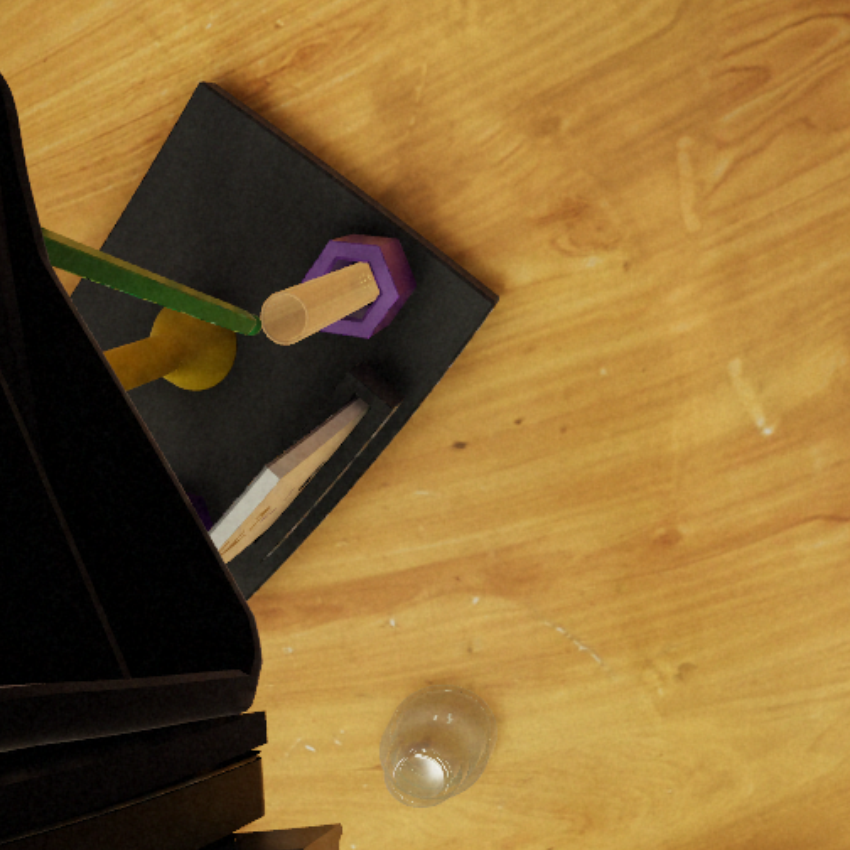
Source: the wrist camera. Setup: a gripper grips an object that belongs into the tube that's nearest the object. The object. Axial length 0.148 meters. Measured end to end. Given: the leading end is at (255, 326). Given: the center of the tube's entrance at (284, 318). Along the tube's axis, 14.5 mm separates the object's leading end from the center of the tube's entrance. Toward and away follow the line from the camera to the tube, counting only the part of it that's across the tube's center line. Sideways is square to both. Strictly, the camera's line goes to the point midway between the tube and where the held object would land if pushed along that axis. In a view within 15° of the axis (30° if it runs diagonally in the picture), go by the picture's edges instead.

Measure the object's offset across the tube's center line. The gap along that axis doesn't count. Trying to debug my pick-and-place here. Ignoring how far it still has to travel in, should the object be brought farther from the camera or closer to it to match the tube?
Closer

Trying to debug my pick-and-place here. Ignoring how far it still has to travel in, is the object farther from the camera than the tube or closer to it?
Farther

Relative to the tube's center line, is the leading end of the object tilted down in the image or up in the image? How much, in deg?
down, 15 deg

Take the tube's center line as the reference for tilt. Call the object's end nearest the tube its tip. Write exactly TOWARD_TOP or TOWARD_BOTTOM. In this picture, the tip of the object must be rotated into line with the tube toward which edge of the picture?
TOWARD_TOP
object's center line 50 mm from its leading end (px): (154, 288)
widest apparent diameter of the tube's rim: 45 px
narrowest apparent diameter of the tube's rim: 41 px
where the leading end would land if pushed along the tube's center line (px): (278, 316)
